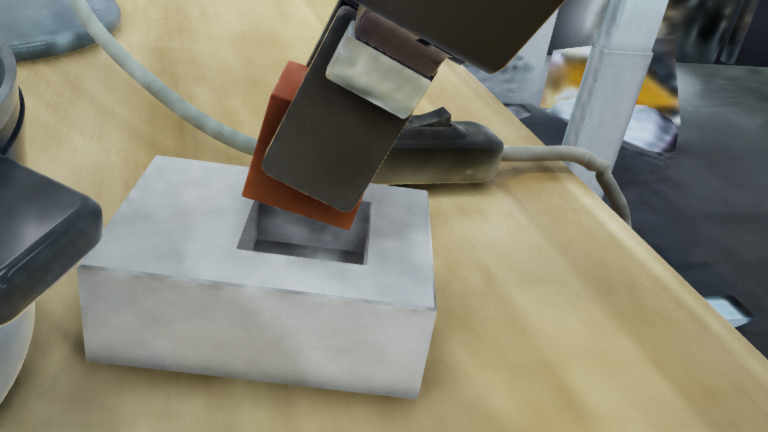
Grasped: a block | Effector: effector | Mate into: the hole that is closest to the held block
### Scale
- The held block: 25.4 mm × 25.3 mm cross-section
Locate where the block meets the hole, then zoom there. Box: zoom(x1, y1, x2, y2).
zoom(140, 50, 440, 350)
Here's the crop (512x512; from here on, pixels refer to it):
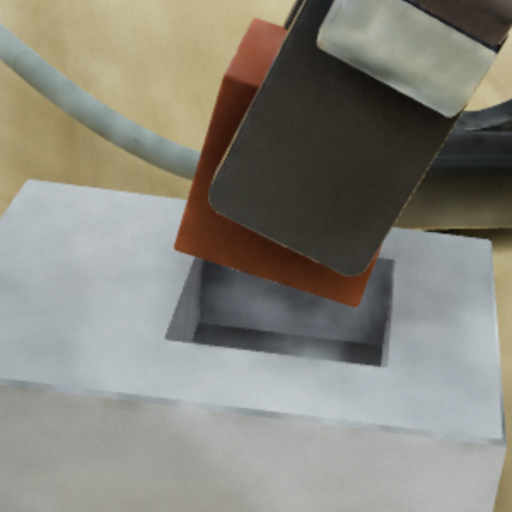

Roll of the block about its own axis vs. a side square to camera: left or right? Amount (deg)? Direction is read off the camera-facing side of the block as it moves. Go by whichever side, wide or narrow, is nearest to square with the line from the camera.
1 degree right

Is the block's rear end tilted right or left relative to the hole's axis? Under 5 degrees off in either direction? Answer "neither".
right

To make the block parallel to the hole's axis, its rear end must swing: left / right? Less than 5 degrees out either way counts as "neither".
left

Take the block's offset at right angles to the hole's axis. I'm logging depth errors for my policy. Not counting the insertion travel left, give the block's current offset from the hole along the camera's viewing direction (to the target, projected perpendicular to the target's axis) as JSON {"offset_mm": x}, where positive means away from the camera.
{"offset_mm": 8.1}

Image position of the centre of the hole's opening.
(288, 296)

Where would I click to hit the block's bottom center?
(277, 238)

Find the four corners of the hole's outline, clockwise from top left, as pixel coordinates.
(202, 234), (395, 259), (387, 367), (163, 339)

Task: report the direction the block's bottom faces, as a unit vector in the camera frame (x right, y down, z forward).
[-0.34, 0.83, 0.45]

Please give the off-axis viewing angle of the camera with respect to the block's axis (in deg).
63

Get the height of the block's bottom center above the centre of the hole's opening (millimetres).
4.4

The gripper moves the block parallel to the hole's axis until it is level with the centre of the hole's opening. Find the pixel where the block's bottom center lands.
(275, 265)
